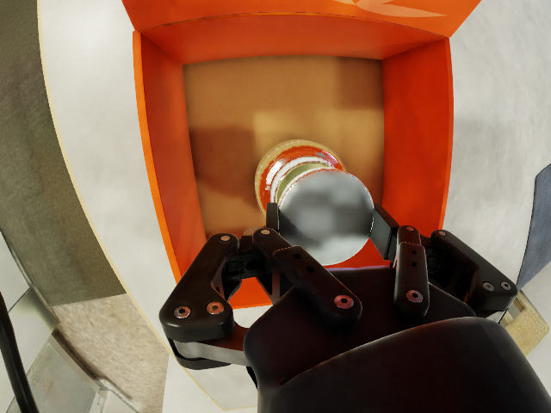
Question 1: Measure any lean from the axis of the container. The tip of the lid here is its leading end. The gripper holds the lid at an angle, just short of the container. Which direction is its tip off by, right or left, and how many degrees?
Right, 7.6 degrees
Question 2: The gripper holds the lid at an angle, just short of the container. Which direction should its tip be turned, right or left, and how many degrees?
Left, 7.6 degrees
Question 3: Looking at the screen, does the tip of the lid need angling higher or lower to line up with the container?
Higher
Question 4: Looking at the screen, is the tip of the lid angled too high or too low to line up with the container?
Too low
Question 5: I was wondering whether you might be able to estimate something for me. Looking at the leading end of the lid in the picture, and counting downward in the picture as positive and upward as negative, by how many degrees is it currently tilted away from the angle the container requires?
+8.1°
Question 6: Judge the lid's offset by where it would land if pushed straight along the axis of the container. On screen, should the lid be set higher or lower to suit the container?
higher
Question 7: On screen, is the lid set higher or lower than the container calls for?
lower
